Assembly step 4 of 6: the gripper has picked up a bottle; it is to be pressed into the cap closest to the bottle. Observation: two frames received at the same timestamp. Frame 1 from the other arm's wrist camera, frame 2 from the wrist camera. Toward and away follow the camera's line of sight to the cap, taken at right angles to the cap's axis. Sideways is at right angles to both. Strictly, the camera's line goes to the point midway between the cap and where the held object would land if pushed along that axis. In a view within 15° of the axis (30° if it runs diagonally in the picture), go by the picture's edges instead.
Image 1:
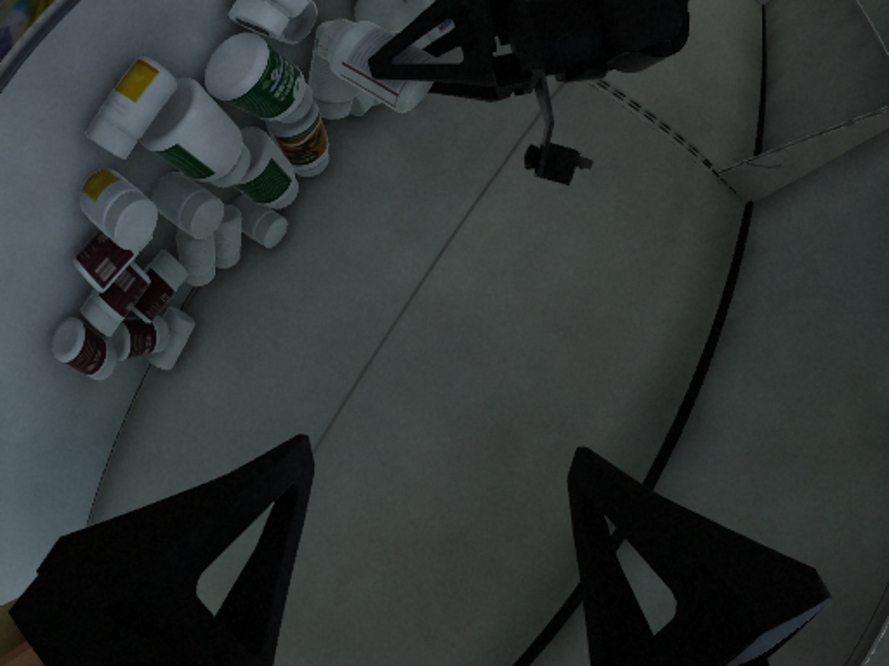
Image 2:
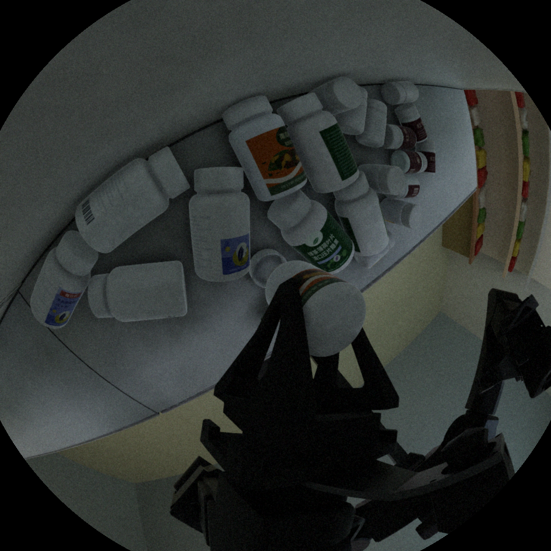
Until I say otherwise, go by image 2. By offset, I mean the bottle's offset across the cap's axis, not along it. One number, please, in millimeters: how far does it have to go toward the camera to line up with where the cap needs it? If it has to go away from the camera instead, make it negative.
-4.1 mm
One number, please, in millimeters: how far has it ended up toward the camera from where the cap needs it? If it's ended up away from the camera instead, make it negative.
+4.1 mm
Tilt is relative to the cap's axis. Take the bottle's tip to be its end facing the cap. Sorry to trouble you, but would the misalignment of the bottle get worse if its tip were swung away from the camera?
Yes
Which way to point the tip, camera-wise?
Toward the camera.
